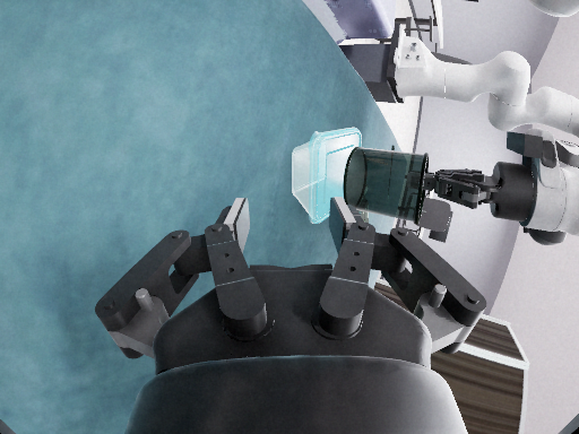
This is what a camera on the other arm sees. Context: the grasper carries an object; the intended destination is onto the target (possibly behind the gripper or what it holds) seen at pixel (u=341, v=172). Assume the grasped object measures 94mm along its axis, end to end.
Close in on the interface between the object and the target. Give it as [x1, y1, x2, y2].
[290, 80, 480, 270]
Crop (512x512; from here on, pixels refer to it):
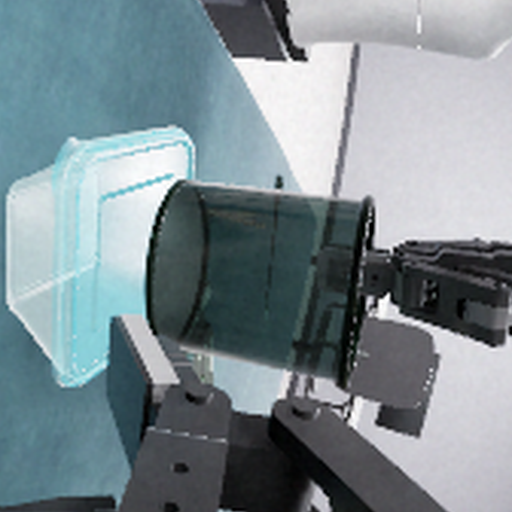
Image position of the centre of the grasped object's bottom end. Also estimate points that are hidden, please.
[176, 264]
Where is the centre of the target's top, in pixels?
[139, 247]
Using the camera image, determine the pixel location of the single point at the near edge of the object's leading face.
[145, 258]
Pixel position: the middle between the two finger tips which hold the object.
[333, 267]
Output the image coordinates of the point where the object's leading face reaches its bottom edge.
[164, 348]
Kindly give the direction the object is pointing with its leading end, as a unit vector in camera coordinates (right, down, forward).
[-0.82, -0.19, 0.53]
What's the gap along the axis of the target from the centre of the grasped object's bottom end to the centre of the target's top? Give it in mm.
22 mm
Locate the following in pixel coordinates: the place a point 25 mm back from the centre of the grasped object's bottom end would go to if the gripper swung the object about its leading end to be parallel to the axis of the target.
[223, 274]
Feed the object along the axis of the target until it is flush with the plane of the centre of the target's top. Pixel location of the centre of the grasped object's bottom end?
[137, 256]
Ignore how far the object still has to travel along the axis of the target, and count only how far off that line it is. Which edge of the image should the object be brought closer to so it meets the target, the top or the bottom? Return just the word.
top
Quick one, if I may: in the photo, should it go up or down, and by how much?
Up, 4 mm
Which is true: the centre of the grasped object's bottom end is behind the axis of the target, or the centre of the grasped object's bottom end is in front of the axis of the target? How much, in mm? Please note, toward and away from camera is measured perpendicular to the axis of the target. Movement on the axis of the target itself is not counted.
Hard to tell from this view: somewhere between 6 mm in front and 10 mm behind. I'd look again from closer, or from another side.
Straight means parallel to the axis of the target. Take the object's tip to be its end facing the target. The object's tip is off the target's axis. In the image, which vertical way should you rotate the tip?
Up
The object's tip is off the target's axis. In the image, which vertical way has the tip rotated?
Down
